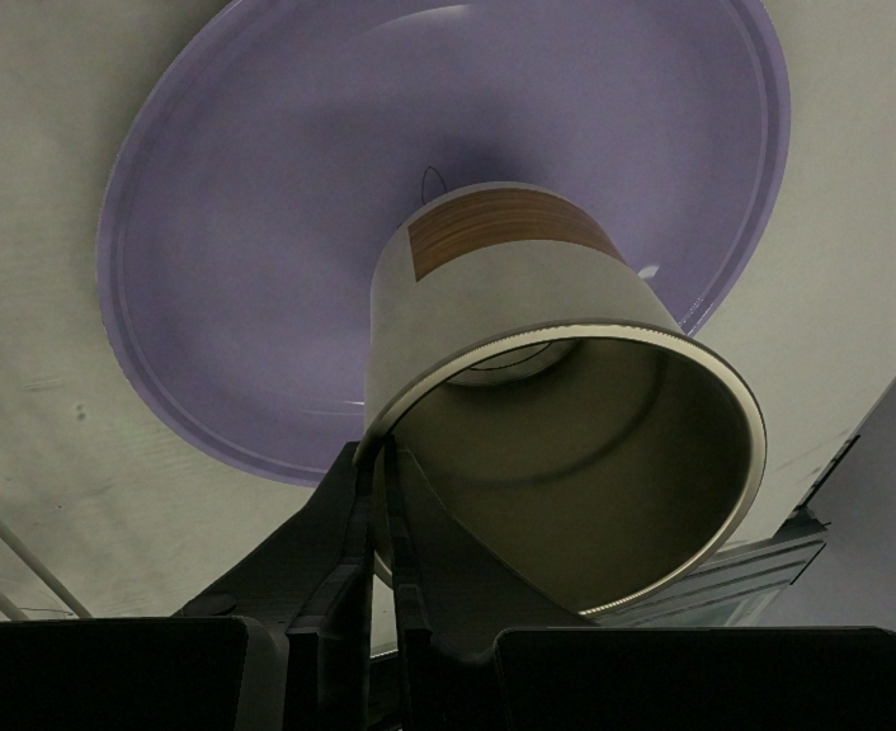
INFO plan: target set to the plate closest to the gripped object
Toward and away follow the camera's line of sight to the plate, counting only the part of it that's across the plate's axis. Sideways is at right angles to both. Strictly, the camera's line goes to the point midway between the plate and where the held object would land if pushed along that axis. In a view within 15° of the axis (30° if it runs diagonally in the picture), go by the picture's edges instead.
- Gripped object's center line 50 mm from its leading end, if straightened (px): (566, 433)
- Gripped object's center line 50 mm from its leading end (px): (526, 406)
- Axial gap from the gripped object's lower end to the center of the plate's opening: 9.0 mm
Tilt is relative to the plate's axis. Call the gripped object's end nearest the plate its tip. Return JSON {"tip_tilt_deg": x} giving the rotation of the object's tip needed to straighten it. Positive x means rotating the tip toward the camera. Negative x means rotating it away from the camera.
{"tip_tilt_deg": 16}
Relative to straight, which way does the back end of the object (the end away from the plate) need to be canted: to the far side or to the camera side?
Far side
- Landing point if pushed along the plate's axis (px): (478, 273)
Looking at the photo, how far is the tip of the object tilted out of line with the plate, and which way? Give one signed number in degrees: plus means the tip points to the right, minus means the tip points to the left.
6°
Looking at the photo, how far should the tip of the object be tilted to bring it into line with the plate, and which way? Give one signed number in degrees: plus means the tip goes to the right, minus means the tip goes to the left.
-6°
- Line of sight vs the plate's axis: 46°
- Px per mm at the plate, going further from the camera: 2.4
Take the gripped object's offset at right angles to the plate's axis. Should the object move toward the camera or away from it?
away
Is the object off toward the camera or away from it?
toward
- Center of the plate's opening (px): (467, 286)
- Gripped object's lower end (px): (490, 293)
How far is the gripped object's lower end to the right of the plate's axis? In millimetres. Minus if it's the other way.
4.5
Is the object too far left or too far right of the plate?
right
